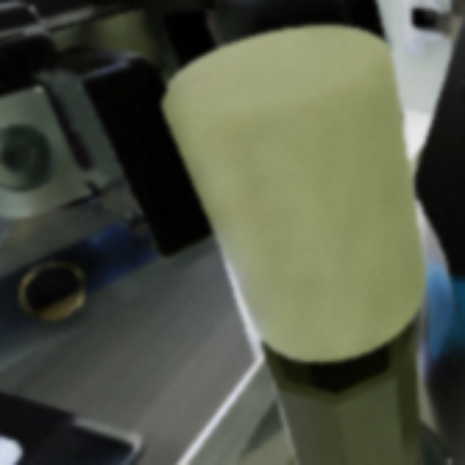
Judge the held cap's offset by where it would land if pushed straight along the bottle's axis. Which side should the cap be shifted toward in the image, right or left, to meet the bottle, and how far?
Left, 1.3 mm
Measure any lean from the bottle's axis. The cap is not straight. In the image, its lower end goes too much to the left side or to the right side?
right
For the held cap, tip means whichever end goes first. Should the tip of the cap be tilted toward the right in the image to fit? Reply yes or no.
no
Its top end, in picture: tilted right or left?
left
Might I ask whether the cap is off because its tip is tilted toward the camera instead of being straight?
Yes
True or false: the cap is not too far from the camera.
False
